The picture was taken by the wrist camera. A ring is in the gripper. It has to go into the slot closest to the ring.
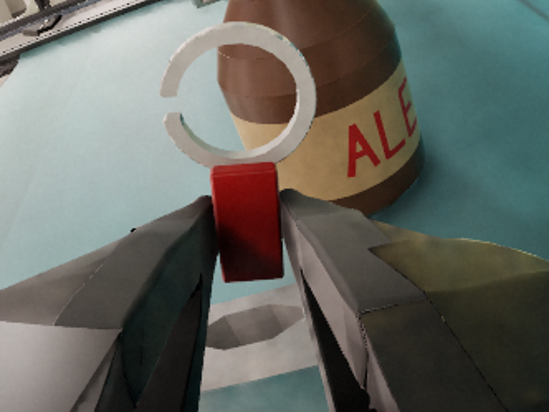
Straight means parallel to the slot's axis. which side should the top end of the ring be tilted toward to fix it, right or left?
left

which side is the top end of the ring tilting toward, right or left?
right

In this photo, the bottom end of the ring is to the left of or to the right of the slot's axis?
Right

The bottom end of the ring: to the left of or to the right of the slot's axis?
Right

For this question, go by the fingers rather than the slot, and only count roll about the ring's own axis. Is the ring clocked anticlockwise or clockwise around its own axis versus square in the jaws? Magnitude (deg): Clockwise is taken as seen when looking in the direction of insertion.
0°

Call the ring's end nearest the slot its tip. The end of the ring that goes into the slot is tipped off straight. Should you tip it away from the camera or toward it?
away
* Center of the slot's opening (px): (247, 326)
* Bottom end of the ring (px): (253, 269)
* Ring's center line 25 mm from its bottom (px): (244, 174)
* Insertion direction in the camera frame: [0.32, 0.86, 0.40]
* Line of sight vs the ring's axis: 54°
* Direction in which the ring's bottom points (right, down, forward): [0.07, 0.95, 0.31]
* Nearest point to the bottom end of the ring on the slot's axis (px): (221, 277)
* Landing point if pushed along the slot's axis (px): (277, 319)
